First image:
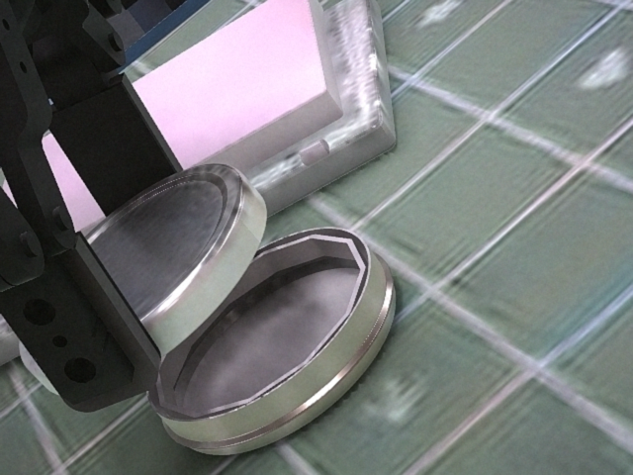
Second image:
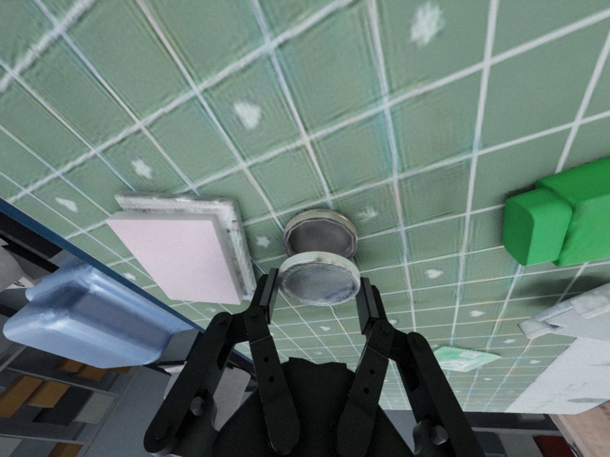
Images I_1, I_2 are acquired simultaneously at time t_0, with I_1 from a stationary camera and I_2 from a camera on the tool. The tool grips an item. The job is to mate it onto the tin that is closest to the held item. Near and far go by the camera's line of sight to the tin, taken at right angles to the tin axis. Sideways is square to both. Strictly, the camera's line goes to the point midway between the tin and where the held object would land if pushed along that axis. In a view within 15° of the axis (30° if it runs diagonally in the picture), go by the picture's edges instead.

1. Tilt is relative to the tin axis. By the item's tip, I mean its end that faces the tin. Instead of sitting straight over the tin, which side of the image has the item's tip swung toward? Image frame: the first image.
Right
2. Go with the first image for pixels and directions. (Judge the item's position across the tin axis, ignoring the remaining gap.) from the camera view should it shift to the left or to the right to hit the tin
to the right
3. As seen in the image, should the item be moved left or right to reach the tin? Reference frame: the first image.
Right
